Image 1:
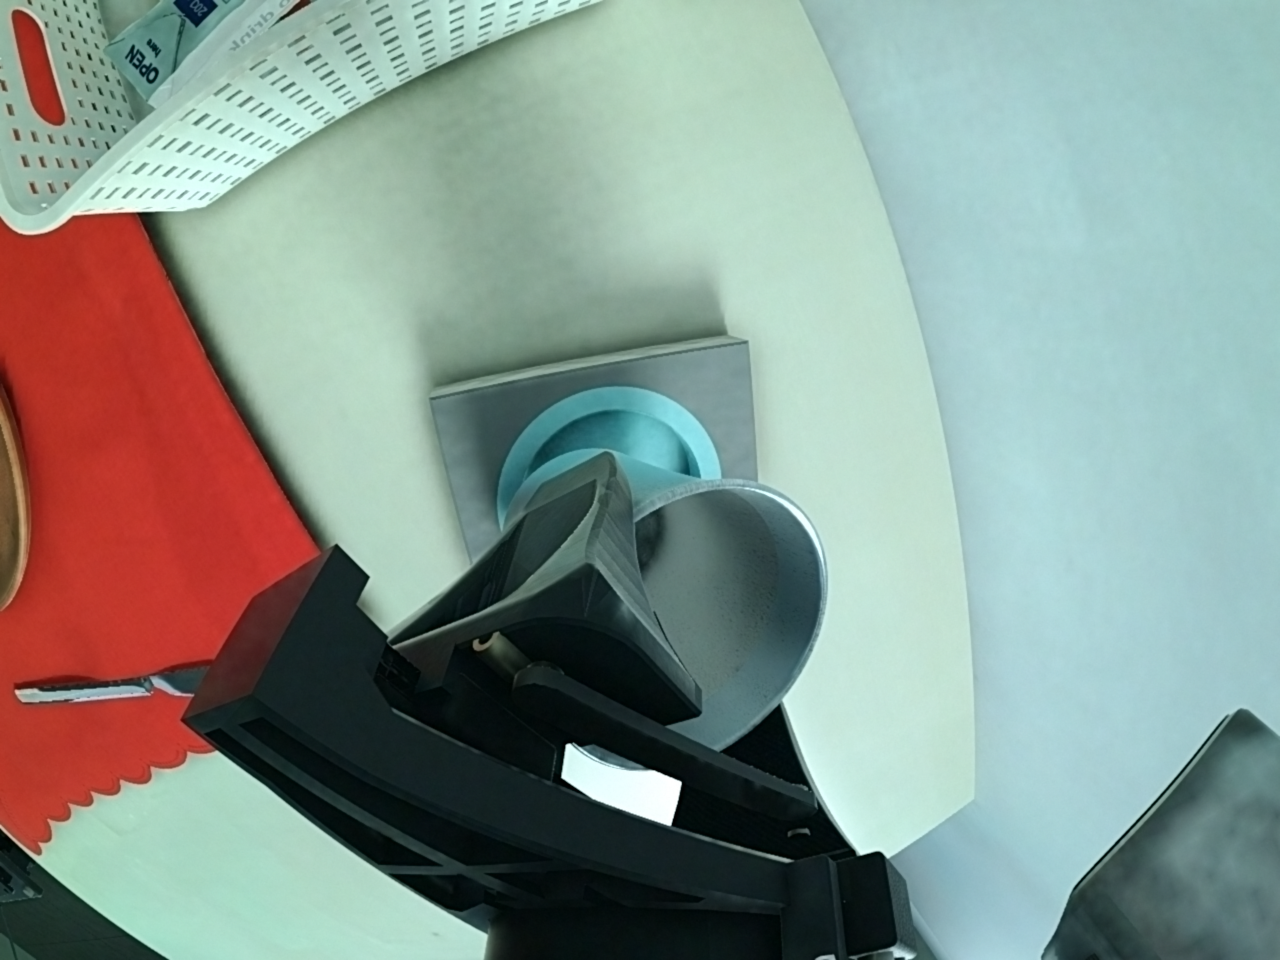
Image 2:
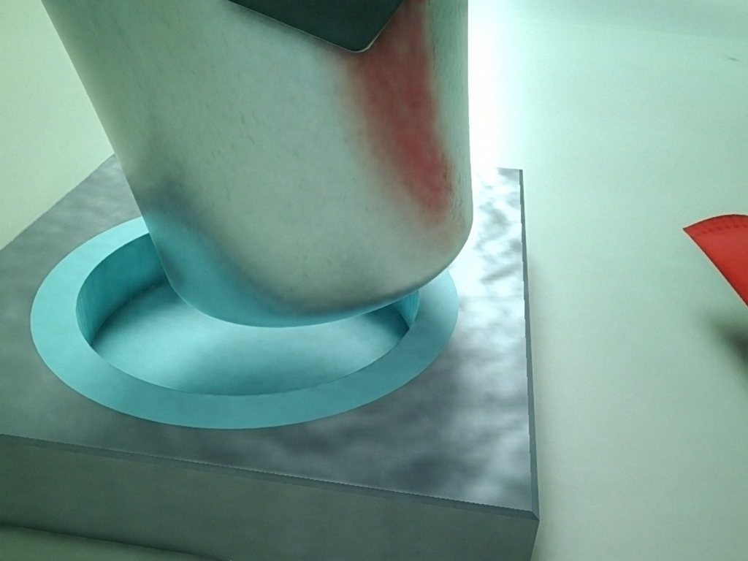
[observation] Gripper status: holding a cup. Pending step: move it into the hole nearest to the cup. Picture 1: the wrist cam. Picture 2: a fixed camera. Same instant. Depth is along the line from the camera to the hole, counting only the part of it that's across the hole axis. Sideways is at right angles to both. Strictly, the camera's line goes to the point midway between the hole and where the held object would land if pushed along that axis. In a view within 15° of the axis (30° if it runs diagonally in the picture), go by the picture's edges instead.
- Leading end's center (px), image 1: x=584, y=532
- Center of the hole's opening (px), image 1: x=613, y=501
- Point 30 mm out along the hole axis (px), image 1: x=634, y=536
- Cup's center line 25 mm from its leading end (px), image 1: x=612, y=559
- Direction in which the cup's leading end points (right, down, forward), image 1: [-0.43, -0.25, 0.87]
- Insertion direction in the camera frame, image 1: [-0.25, -0.33, 0.91]
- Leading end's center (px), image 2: x=323, y=247
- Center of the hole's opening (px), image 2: x=252, y=286
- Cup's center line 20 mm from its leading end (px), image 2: x=302, y=154
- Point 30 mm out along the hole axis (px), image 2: x=246, y=143
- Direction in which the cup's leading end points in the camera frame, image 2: [0.16, 0.84, 0.52]
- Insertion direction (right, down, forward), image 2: [-0.05, 0.85, 0.52]
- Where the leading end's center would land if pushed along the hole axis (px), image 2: x=322, y=279
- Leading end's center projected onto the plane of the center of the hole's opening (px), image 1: x=580, y=523

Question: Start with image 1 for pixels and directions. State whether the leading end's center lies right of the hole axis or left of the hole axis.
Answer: Left

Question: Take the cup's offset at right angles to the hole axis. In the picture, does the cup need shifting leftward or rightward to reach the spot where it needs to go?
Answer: It needs shifting rightward.

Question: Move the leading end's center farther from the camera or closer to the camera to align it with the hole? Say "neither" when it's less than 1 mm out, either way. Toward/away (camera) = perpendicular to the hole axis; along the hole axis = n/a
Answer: Closer

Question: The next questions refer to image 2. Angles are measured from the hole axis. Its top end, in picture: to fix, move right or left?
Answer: right

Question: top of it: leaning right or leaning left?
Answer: left

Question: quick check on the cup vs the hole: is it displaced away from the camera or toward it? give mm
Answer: away from the camera, 2 mm

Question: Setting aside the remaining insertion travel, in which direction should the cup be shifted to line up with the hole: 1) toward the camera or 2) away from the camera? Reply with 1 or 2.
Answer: 1
